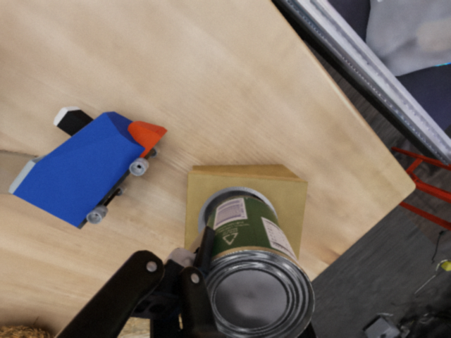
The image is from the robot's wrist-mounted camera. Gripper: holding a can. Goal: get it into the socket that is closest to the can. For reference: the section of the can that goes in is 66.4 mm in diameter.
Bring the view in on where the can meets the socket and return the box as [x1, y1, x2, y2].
[140, 150, 320, 330]
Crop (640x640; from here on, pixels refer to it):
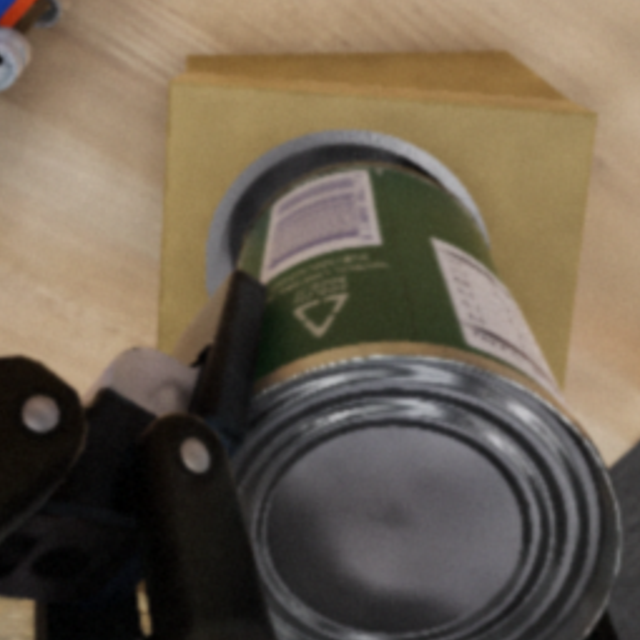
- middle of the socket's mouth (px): (346, 269)
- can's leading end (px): (363, 280)
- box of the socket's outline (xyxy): [218, 143, 476, 389]
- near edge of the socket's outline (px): (340, 143)
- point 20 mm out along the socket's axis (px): (346, 304)
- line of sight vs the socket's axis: 24°
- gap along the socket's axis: 4.6 mm
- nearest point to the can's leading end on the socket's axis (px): (346, 276)
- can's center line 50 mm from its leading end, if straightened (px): (372, 397)
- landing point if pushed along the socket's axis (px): (362, 272)

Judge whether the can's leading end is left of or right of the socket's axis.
right

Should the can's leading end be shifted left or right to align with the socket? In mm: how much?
left, 4.3 mm

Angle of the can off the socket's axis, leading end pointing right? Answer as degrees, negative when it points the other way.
-1

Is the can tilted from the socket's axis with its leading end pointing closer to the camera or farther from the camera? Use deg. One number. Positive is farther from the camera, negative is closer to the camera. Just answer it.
-6

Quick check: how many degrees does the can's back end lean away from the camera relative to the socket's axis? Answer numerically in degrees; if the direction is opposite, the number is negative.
+6
